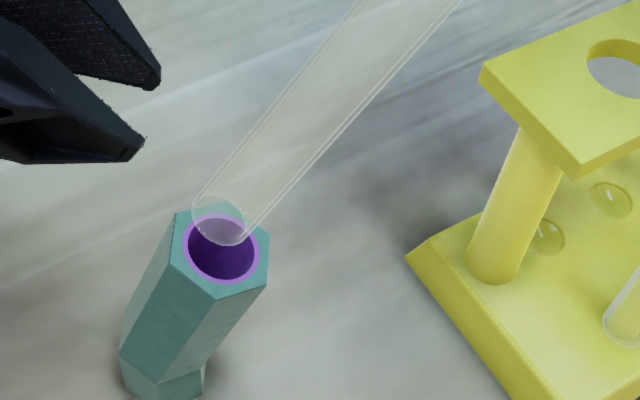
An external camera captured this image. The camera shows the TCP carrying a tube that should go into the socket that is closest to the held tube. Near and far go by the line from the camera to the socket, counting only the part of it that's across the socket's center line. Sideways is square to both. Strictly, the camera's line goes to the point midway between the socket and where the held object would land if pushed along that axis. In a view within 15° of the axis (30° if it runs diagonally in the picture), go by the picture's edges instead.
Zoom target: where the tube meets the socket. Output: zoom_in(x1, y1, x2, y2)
zoom_in(90, 60, 340, 310)
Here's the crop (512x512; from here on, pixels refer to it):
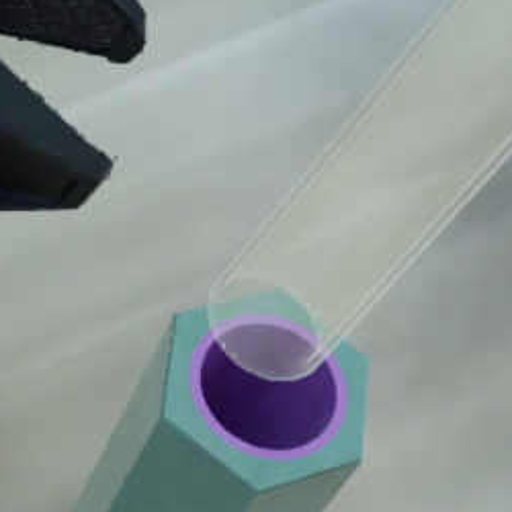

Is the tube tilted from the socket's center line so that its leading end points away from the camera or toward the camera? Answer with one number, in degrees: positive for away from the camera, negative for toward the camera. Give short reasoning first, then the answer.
Leading end at [265, 326]
50 mm back along its center line: [500, 52]
If it were straight, that would be at [426, 62]
The difference has a component of 55.0 px away from the camera
At about 7.47 px/mm, that's 55.0 / 7.47 = 7.4 mm
Its rear end leans asin(7.4 / 50) = 9° that way, so its leading end points toward the camera
=> -9

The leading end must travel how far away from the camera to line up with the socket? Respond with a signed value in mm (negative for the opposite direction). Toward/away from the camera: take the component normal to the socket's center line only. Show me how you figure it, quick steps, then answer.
Leading end at [265, 326], socket at [269, 385]
Gap along the axis ≈ 2.5 mm
Pushed straight in, it lands at [259, 336]
Its miss has a component of 36.2 px away from the camera
Scale that way ≈ 7.27 px/mm
Offset = 36.2 / 7.27 = 5.0 mm
=> -5.0

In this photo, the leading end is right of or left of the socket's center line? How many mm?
Left, 4.0 mm

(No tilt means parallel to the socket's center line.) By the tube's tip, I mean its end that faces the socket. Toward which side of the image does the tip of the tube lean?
Left

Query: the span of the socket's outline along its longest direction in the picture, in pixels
142 px

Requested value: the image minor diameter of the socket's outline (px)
119 px

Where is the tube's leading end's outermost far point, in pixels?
[289, 286]

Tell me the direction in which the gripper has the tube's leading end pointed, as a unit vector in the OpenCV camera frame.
[-0.53, 0.54, 0.66]
